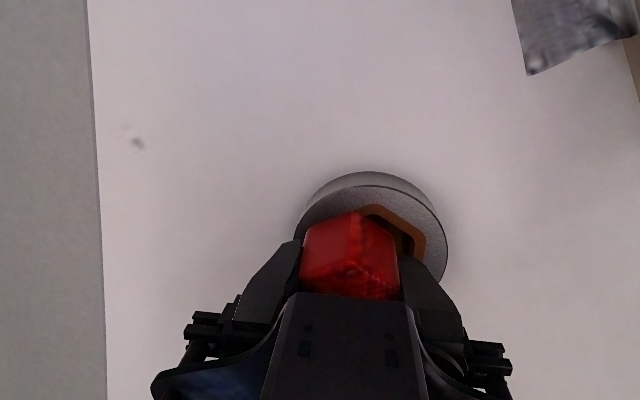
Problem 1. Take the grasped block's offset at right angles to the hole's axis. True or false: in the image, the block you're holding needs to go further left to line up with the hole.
False
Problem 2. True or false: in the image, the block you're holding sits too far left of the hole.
True
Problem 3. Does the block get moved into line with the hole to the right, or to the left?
right
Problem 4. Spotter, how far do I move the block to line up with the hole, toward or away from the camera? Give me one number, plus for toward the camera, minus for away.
-3.1 mm
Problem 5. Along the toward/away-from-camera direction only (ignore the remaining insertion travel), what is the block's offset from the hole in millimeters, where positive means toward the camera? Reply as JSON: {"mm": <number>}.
{"mm": 3.1}
